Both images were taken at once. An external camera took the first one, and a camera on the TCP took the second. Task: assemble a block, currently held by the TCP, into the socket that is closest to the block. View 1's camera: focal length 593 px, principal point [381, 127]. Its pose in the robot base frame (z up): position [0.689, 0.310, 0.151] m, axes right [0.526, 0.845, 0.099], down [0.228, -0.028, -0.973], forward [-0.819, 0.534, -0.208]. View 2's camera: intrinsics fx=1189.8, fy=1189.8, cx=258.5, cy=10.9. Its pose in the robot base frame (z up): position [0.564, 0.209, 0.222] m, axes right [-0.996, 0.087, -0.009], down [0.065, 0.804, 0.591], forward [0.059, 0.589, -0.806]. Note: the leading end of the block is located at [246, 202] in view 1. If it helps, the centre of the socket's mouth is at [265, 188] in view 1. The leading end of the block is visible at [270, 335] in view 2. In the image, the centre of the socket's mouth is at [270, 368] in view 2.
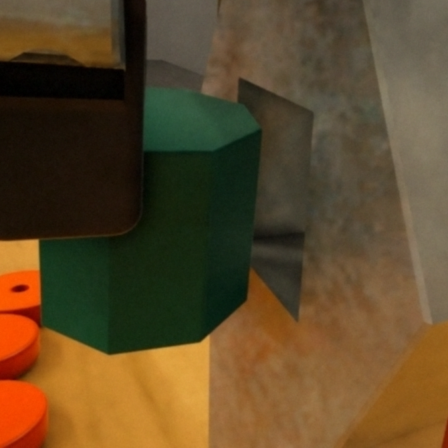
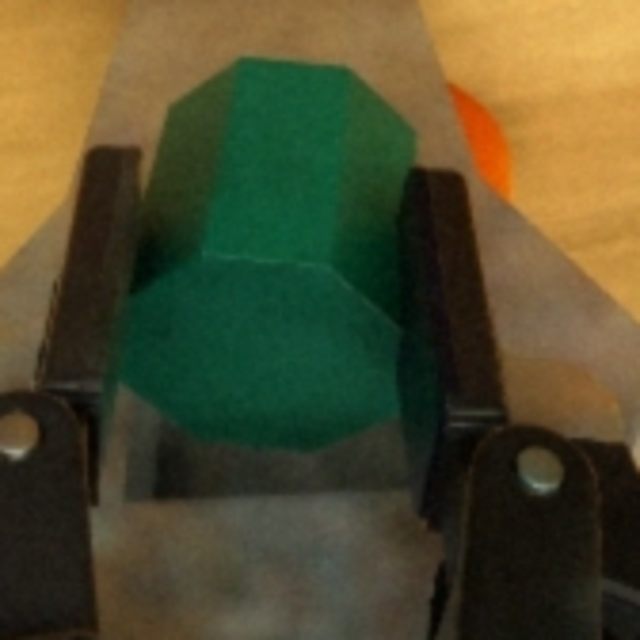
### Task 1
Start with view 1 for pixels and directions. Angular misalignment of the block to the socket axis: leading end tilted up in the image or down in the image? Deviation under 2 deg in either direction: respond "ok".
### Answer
Down
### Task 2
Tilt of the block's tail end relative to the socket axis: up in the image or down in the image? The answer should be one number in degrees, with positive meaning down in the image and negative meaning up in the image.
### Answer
-2
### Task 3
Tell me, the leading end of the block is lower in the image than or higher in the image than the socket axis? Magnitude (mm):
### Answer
Lower, 2.6 mm
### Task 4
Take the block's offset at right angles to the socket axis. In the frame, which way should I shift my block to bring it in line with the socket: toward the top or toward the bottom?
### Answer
top
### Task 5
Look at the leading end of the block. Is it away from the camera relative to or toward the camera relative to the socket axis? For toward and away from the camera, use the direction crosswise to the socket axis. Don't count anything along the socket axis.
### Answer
Away
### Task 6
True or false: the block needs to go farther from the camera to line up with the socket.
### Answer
False
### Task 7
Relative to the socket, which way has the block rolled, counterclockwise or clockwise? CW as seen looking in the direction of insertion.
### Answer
Clockwise
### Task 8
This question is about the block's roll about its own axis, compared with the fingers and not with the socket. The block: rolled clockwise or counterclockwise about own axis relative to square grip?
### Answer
Clockwise
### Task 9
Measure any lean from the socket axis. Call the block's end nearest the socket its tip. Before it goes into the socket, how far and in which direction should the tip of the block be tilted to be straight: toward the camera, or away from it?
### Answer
6° away from the camera
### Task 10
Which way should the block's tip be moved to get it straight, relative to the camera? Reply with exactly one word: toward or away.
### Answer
away
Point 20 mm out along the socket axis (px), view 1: [167, 196]
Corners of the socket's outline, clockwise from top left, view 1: [238, 76], [314, 112], [298, 324], [230, 242]
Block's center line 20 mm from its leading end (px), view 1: [143, 207]
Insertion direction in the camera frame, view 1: [0.84, -0.03, 0.53]
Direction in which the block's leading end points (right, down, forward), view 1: [0.90, 0.00, 0.44]
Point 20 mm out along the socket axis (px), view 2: [259, 277]
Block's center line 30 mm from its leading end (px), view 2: [278, 191]
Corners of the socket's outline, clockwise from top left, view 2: [146, 269], [395, 255], [422, 488], [122, 502]
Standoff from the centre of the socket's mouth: 3.9 mm
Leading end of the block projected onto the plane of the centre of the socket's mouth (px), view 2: [272, 352]
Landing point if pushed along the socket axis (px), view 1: [264, 200]
